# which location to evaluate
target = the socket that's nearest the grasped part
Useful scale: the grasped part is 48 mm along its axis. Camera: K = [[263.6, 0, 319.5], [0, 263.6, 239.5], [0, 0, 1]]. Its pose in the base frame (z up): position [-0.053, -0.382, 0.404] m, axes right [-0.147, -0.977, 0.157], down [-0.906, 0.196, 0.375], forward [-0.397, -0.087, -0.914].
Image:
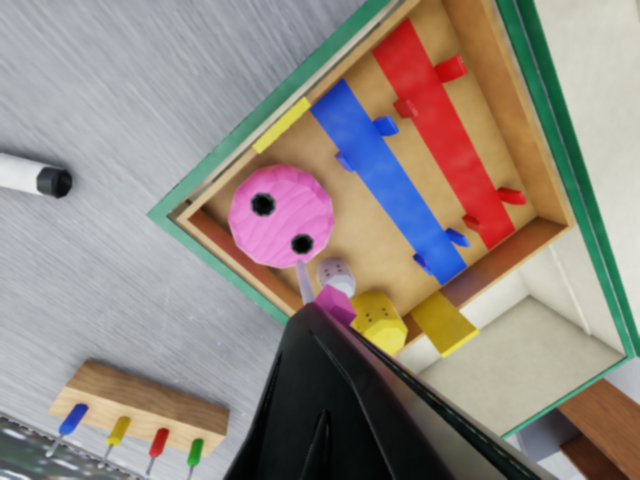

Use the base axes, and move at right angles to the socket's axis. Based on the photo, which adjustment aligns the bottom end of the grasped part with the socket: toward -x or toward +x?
+x
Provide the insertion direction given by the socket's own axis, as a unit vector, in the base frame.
[0.00, 0.00, -1.00]
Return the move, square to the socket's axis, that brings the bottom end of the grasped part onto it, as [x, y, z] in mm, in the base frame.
[3.3, -2.8, 0.0]
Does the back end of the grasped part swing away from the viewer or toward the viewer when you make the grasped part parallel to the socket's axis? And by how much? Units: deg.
away, 1 deg
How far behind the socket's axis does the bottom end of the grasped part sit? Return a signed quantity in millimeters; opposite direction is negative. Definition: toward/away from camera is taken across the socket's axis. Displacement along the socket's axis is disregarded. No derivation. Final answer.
3.3
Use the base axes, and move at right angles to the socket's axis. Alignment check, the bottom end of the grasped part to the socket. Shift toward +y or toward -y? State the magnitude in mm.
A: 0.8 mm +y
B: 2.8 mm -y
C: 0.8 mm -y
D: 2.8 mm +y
B
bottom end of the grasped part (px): (298, 260)
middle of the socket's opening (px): (302, 244)
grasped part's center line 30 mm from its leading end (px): (309, 302)
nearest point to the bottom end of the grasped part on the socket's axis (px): (304, 252)
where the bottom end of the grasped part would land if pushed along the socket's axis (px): (297, 252)
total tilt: 2 deg
